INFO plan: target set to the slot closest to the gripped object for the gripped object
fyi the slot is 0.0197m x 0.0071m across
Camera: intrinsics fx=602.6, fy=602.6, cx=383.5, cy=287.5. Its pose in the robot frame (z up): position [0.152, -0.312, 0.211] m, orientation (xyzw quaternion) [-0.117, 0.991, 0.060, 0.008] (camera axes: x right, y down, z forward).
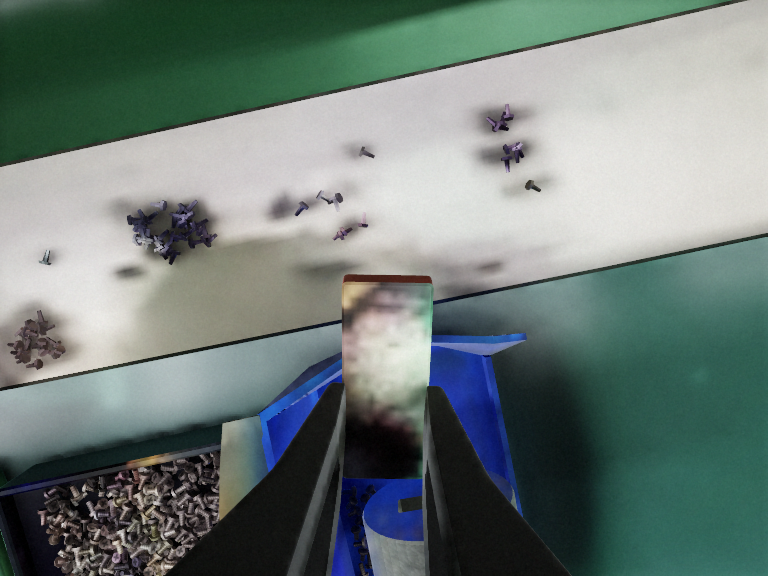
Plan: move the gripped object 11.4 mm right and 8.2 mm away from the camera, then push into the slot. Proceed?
No. Tilt the gripped object's rear end 11.1 deg left and 13.3 deg away from the camera, pivoting on its leading end. Then make that move, and slide it straight in.
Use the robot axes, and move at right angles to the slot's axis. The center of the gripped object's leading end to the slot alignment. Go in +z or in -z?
-z
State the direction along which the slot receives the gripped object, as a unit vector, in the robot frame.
[-0.41, 0.91, 0.00]
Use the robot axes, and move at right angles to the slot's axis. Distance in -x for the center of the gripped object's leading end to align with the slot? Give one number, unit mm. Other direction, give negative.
+9.9
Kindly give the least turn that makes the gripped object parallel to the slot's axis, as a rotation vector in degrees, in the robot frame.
[11, 5, 12]
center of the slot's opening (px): (437, 499)
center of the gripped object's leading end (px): (383, 472)
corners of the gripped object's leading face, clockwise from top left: (343, 463), (422, 464), (424, 480), (342, 479)
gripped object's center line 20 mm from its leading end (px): (385, 395)
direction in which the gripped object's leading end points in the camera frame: [-0.02, 0.95, 0.33]
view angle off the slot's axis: 63.9 deg
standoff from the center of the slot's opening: 13.1 mm
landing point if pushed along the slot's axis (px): (393, 525)
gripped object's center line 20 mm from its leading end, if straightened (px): (366, 389)
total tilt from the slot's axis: 17.3 deg
